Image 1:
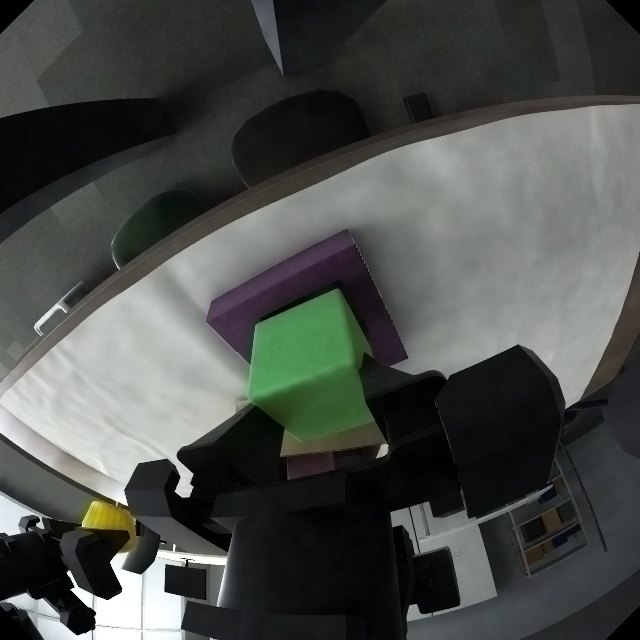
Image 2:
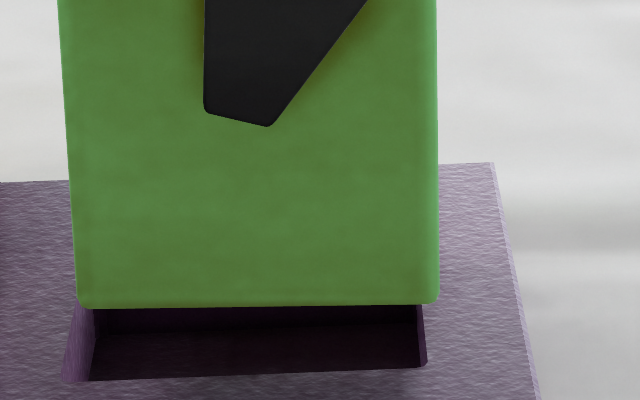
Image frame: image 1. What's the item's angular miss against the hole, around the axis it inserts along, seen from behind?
2 degrees clockwise

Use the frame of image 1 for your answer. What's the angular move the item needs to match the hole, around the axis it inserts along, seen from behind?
2 degrees counterclockwise

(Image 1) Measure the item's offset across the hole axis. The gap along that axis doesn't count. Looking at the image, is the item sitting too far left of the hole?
Yes

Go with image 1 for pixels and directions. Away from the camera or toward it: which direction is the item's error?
Toward the camera.
